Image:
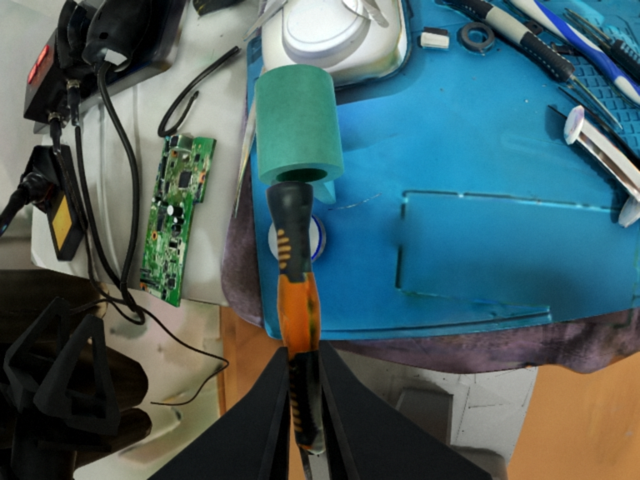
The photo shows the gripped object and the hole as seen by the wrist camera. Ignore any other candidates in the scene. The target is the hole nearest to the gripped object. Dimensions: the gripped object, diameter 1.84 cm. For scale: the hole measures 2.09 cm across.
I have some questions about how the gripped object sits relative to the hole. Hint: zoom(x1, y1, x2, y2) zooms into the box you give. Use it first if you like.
zoom(150, 140, 390, 380)
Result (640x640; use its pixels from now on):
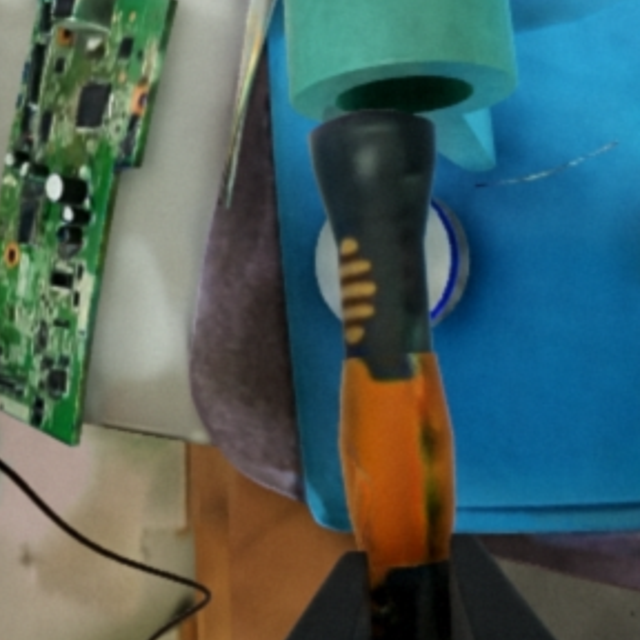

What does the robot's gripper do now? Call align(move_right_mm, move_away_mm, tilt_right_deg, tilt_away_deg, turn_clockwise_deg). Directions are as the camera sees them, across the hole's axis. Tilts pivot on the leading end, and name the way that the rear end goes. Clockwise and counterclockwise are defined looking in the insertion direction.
align(5.0, 5.5, 1, 5, 0)

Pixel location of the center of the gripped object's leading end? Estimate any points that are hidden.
(371, 121)

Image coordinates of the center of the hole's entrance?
(404, 97)

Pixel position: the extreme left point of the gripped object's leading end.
(314, 125)

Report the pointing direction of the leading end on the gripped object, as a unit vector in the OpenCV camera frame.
[-0.09, -0.98, 0.16]

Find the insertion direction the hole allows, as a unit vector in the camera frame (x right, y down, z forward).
[-0.10, -0.99, 0.08]

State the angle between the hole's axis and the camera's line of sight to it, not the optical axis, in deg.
74

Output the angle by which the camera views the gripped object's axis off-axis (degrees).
71

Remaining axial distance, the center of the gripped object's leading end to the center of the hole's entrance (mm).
5 mm

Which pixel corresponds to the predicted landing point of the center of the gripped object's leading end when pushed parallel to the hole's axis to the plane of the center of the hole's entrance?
(369, 89)
